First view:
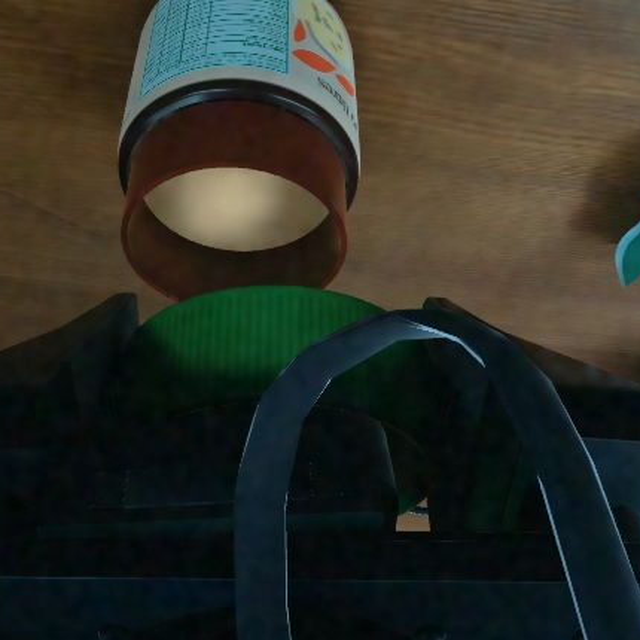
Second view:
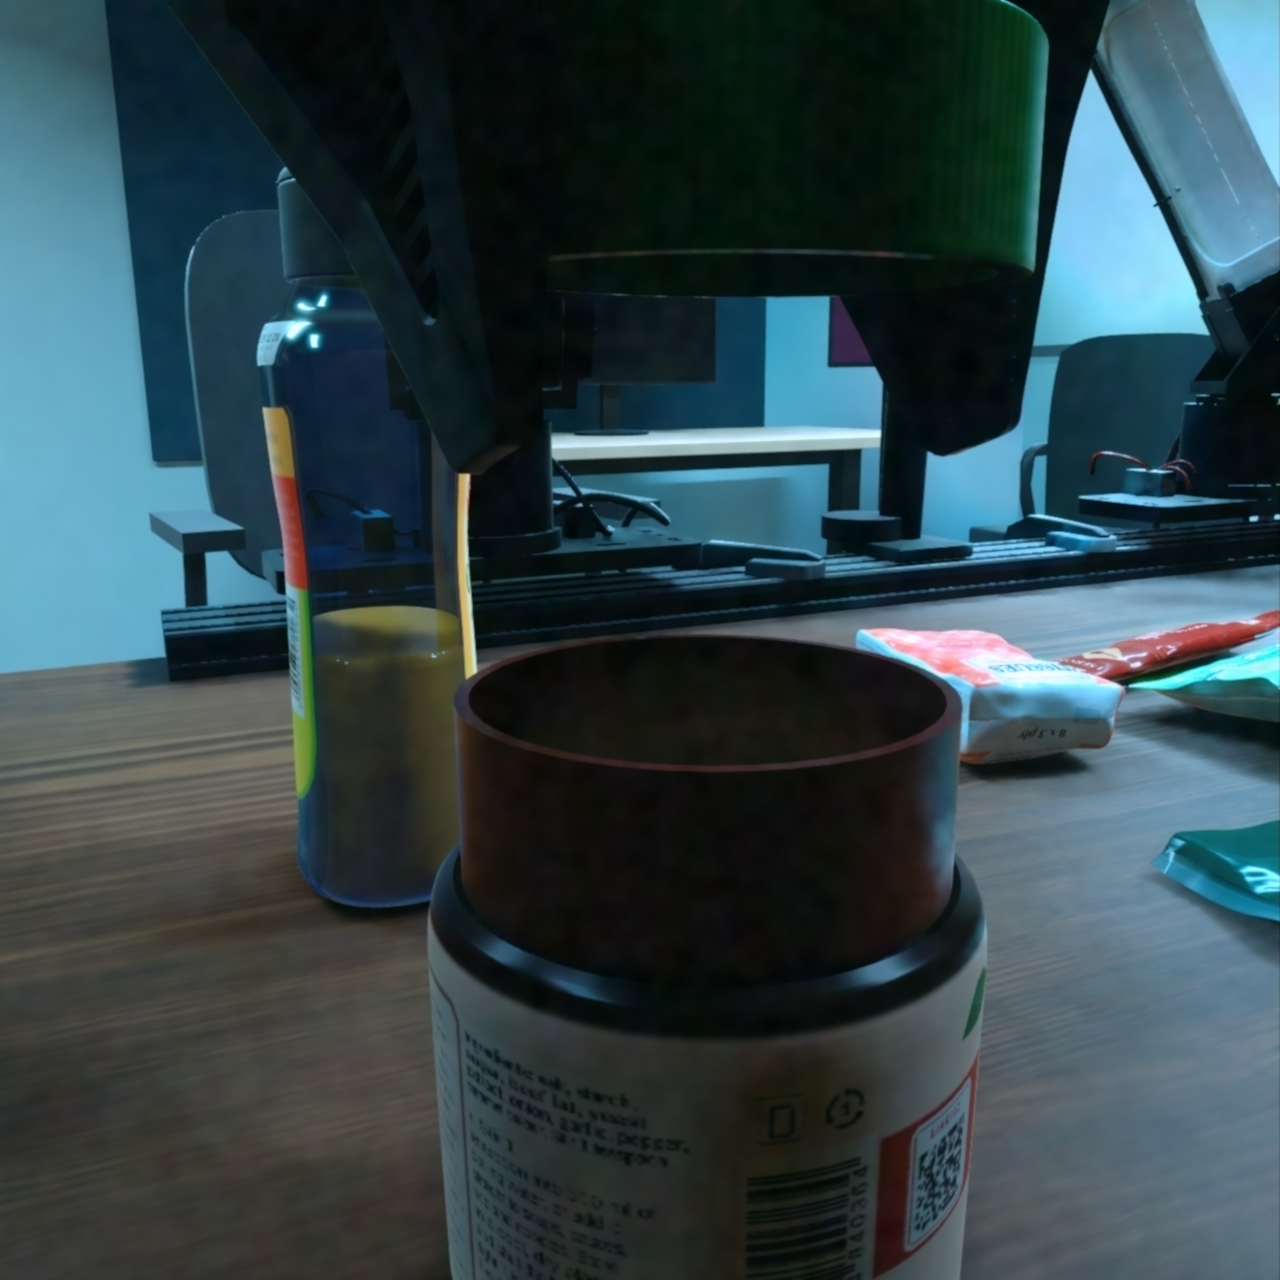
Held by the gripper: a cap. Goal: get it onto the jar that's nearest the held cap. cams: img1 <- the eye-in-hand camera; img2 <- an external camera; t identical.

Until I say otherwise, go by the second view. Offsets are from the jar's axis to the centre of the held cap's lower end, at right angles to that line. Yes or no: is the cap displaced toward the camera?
No

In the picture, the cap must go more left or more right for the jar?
More left

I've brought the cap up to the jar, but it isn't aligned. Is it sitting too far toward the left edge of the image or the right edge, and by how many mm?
The right edge, 4 mm

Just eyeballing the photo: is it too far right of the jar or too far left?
It's too far right.
